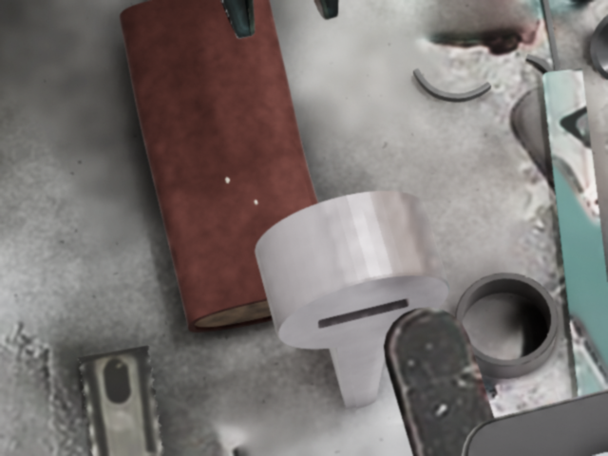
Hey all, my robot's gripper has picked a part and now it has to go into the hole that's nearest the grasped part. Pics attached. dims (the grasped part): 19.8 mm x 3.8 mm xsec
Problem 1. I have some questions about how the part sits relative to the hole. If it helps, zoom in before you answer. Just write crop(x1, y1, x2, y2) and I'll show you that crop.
crop(270, 166, 560, 456)
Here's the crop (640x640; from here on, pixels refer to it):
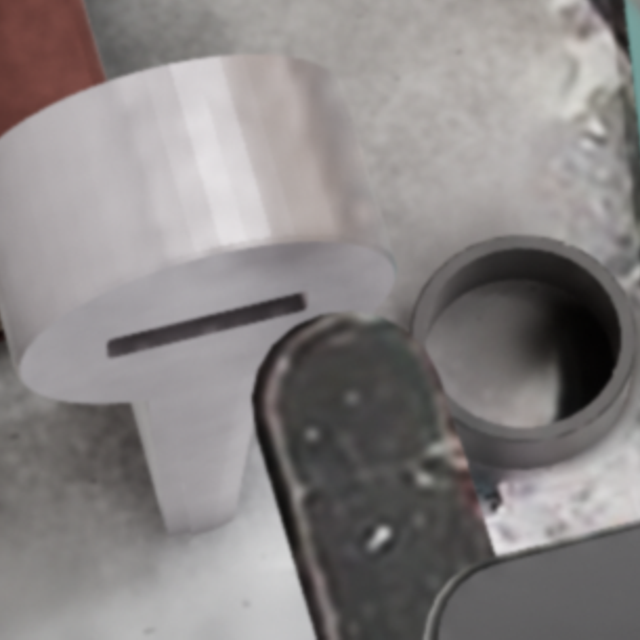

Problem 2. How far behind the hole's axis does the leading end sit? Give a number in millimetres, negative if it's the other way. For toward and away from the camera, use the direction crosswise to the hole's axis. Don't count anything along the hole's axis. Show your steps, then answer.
Leading end at (321, 319), hole at (207, 325)
Gap along the axis ≈ 3.9 mm
Pushed straight in, it lands at (311, 285)
Its miss has a component of 9.4 px toward the viewer
Scale that way ≈ 3.15 px/mm
Offset = 9.4 / 3.15 = 3.0 mm
=> -3.0

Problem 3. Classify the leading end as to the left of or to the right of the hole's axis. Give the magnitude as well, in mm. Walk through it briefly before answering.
Leading end at (321, 319), hole at (207, 325)
Gap along the axis ≈ 3.9 mm
Pushed straight in, it lands at (311, 285)
Its miss has a component of 110.8 px to the right
Scale that way ≈ 9.52 px/mm
Offset = 110.8 / 9.52 = 11.6 mm
=> 11.6 mm right
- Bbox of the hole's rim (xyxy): [107, 290, 308, 359]
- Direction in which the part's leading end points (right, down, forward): [-0.25, -0.88, 0.40]
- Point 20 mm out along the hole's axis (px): (257, 500)
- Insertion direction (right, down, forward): [-0.25, -0.89, 0.37]
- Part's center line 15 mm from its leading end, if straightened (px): (360, 451)
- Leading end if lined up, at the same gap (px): (217, 358)
